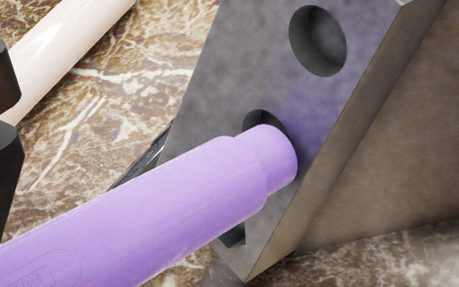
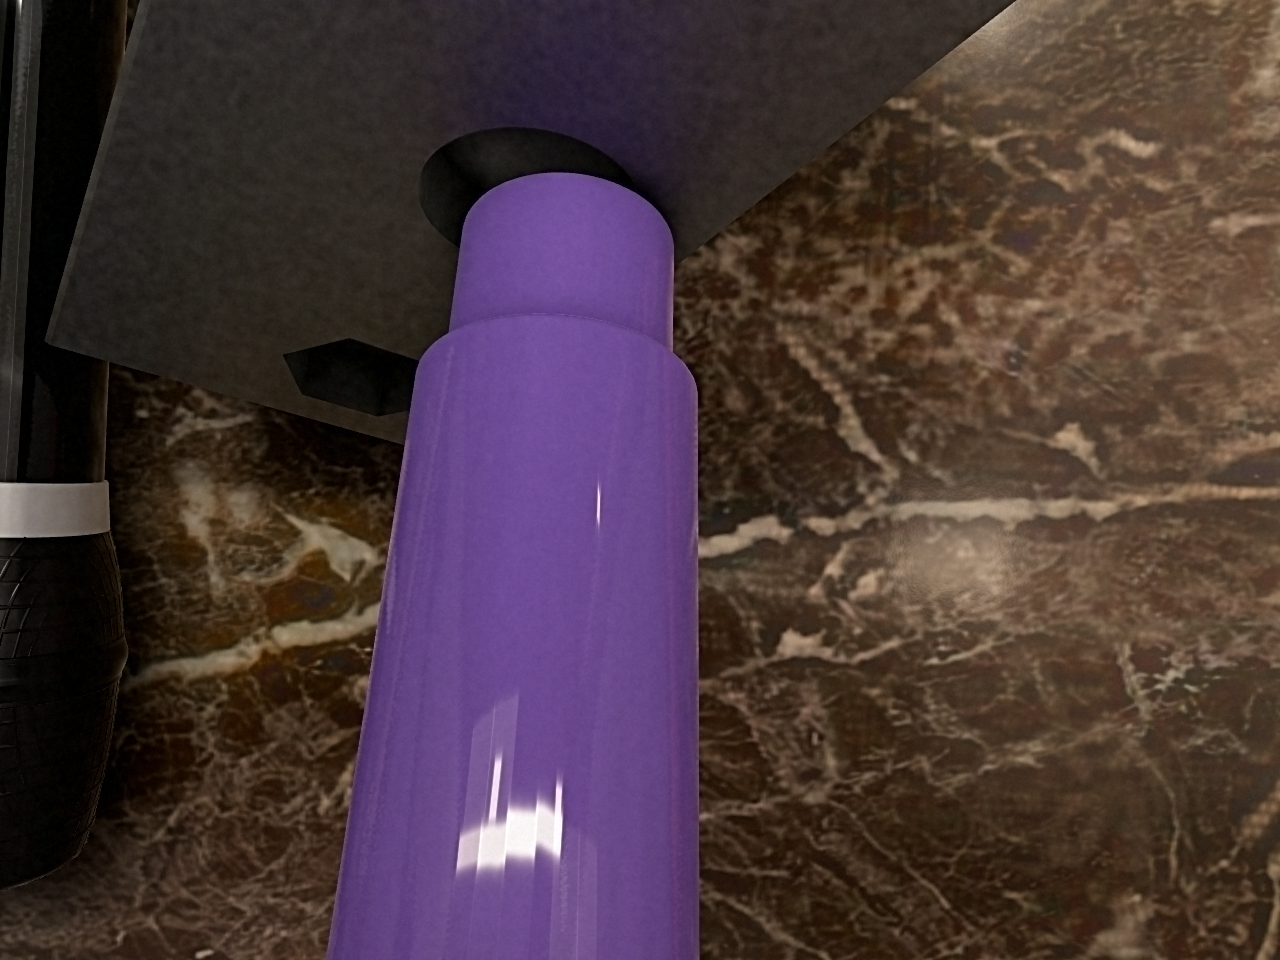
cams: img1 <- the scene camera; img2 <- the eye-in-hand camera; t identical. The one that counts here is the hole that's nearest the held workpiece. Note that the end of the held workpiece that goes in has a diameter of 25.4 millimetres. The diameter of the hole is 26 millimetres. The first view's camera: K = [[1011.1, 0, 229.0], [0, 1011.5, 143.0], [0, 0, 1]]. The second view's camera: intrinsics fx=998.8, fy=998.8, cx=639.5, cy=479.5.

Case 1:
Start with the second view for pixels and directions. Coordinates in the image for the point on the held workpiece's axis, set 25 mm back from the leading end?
(555, 424)
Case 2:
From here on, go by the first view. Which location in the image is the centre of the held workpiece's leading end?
(273, 154)
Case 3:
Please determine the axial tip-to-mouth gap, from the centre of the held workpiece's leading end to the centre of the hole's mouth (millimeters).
1.5
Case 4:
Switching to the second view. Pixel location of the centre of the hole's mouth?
(530, 206)
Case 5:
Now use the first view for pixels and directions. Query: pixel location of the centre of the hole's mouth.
(266, 141)
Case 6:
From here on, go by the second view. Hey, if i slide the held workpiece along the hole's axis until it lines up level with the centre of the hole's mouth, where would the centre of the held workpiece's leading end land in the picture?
(570, 228)
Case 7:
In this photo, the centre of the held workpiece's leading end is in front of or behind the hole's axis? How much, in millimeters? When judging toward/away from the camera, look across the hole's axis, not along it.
3.3 mm behind
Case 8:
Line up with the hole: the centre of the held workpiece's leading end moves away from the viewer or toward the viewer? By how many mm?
3.3 mm toward
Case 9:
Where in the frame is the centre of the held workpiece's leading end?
(569, 238)
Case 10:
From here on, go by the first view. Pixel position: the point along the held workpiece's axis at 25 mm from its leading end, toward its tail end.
(228, 179)
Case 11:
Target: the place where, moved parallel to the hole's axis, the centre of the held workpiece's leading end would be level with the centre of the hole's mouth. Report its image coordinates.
(276, 152)
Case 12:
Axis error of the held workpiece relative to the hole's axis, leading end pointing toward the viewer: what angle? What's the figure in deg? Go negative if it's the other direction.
-0.3
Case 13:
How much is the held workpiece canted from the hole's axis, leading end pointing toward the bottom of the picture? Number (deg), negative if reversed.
0.3
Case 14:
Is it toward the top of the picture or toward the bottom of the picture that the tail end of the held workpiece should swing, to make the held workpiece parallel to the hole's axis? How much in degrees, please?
0.3° down
